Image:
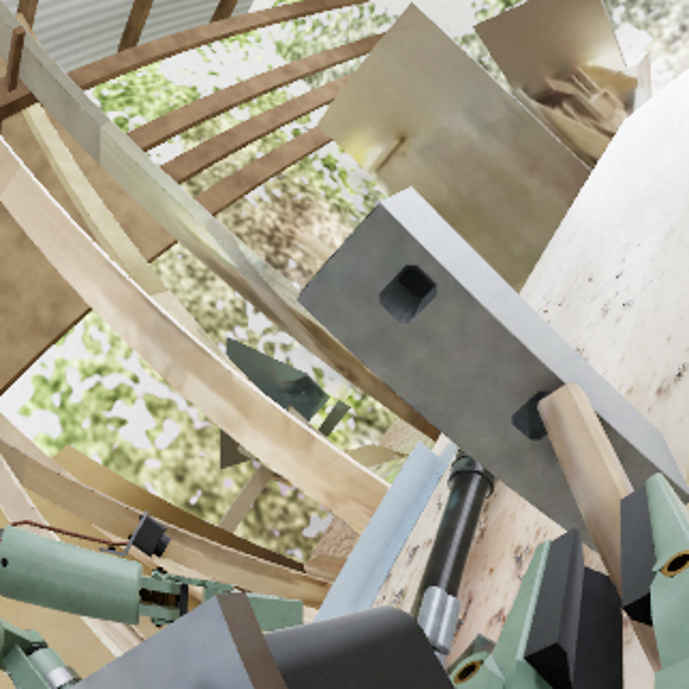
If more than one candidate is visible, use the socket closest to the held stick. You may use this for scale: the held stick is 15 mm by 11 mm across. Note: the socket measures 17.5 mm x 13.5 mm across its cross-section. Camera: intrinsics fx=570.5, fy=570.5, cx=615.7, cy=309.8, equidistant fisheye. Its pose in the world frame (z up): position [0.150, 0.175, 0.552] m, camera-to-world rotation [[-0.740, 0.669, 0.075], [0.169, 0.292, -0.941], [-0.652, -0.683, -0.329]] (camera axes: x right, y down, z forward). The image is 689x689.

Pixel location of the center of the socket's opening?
[539, 416]

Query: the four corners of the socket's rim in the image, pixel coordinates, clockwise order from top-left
[507, 419], [544, 386], [572, 411], [535, 444]

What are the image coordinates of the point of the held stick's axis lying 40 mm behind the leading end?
[606, 497]

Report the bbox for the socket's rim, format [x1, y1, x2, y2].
[507, 386, 572, 444]

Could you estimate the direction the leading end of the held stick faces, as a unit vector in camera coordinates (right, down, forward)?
[-0.37, -0.59, 0.72]

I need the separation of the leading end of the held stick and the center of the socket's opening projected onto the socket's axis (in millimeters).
3 mm

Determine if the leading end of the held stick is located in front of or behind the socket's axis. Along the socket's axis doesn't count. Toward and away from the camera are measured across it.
in front

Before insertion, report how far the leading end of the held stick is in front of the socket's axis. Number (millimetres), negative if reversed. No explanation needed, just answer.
6

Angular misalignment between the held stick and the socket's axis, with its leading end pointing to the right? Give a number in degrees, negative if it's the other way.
-11

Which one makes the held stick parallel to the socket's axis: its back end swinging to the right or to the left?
left

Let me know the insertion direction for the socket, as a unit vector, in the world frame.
[0.00, -1.00, 0.00]

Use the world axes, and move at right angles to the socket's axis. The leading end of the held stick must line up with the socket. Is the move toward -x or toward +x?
+x

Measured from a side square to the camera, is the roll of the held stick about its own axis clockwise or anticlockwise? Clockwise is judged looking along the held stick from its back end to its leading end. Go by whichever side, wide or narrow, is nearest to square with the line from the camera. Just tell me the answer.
anticlockwise

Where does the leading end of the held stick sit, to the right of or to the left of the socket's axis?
right

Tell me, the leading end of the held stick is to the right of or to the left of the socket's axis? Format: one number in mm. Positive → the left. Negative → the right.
-8

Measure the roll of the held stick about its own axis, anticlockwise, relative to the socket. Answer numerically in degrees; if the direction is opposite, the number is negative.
-9

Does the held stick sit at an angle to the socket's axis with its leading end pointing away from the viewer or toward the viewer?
toward

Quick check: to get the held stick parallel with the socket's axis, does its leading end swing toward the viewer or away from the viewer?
away

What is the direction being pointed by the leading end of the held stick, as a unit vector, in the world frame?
[-0.06, -0.91, 0.41]

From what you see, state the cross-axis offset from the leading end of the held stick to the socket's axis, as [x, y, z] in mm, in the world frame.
[10.1, 0.0, -0.3]
